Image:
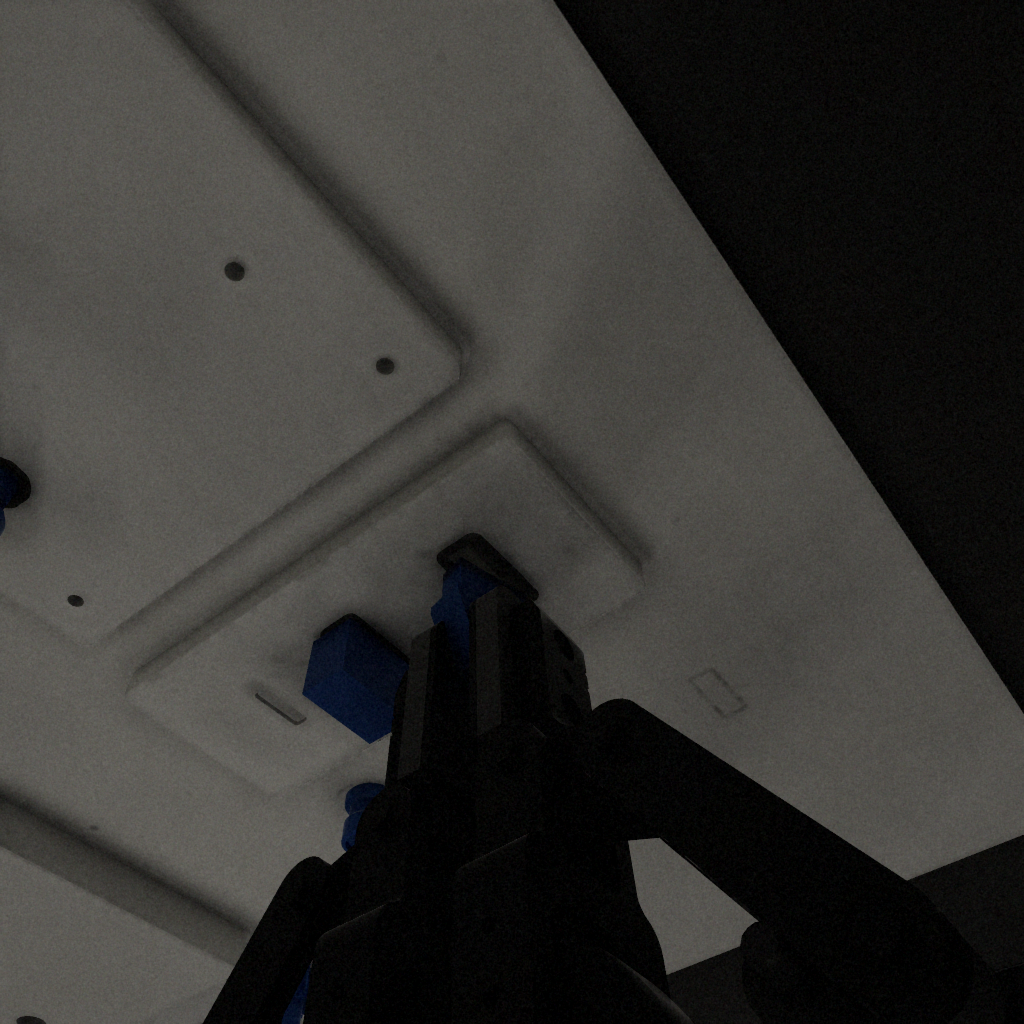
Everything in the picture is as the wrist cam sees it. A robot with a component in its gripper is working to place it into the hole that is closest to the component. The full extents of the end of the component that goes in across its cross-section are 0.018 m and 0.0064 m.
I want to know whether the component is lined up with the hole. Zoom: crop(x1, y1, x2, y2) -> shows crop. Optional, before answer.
crop(420, 520, 560, 660)
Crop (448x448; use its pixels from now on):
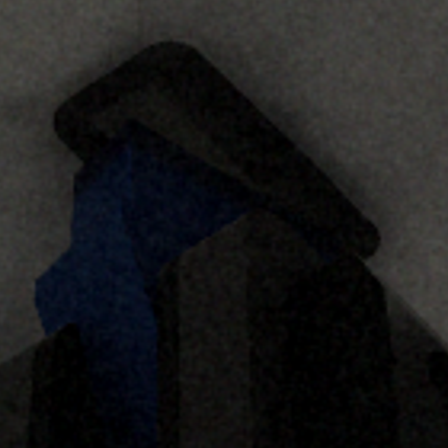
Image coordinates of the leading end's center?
(208, 208)
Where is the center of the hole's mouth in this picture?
(219, 182)
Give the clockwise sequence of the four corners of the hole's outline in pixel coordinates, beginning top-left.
(84, 122), (172, 66), (350, 240), (264, 291)
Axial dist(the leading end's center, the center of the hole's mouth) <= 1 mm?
Yes
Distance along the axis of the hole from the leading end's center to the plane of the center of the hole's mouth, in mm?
0.4 mm
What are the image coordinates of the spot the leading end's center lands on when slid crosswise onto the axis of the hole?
(219, 186)
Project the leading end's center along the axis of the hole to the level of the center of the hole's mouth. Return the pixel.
(208, 204)
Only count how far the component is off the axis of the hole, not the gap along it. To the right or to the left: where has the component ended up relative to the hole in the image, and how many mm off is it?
To the left, 0.8 mm
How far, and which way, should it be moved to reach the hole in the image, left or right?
0.8 mm right
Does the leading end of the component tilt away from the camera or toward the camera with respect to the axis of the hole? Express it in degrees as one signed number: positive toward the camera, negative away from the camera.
0
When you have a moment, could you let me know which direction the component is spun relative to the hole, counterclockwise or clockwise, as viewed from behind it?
Counterclockwise
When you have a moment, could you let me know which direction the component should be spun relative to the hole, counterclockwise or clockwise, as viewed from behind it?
Clockwise
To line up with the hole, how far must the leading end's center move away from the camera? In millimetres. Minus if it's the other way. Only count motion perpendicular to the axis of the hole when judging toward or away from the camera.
-2.0
